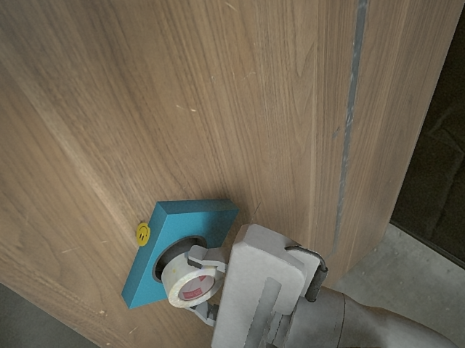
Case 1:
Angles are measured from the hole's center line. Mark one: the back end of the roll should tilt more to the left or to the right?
right

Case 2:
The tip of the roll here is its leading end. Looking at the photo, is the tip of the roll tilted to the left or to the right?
To the right.

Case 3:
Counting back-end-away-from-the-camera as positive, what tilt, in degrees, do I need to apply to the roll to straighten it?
4.1 degrees

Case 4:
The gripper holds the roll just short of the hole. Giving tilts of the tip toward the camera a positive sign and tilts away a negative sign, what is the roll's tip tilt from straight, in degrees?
-4.1°

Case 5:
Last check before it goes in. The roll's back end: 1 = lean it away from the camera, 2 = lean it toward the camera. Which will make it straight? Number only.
1
